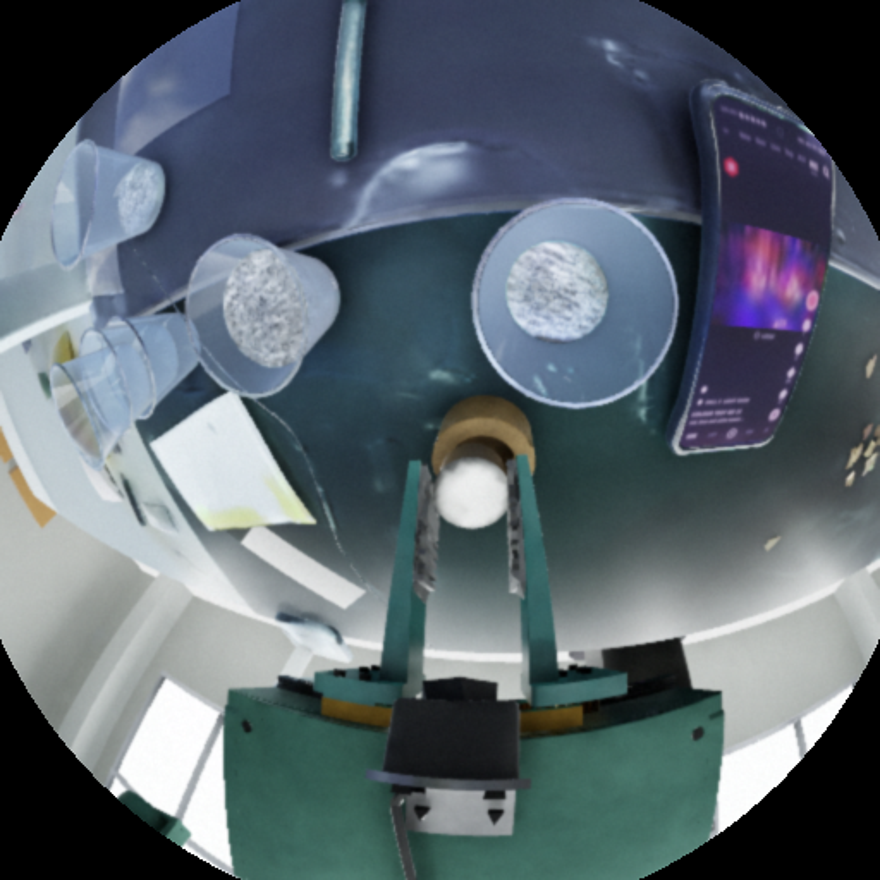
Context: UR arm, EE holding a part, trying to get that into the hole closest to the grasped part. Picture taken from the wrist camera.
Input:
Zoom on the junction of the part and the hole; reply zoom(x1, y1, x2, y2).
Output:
zoom(380, 380, 560, 560)
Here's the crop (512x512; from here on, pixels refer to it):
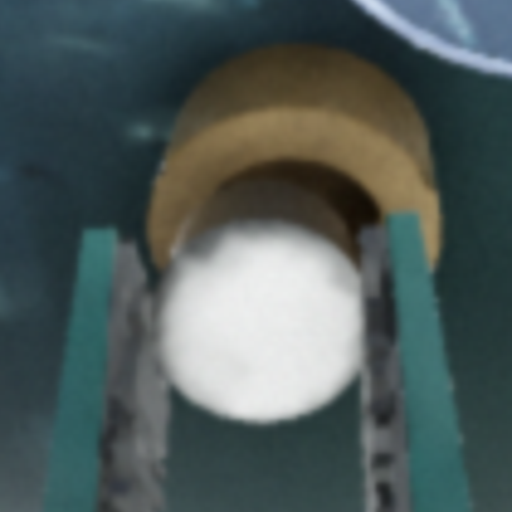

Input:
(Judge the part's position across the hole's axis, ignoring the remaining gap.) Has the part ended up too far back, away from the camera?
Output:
Yes

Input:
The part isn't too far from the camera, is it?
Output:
Yes, it is.

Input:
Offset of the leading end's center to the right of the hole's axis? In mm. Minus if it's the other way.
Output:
-4.1

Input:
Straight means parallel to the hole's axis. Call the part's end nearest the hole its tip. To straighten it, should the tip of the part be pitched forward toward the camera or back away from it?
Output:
The tip should be pitched forward toward the camera.

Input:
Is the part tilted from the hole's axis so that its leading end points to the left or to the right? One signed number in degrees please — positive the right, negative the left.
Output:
-2
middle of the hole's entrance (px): (292, 240)
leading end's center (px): (263, 263)
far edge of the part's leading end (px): (255, 342)
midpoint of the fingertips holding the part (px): (256, 273)
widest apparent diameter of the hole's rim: 188 px
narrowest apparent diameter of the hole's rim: 155 px
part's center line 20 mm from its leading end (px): (259, 323)
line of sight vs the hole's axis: 35 degrees
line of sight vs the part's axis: 24 degrees
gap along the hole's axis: 4.5 mm
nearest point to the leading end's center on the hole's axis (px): (291, 257)
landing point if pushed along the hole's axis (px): (266, 246)
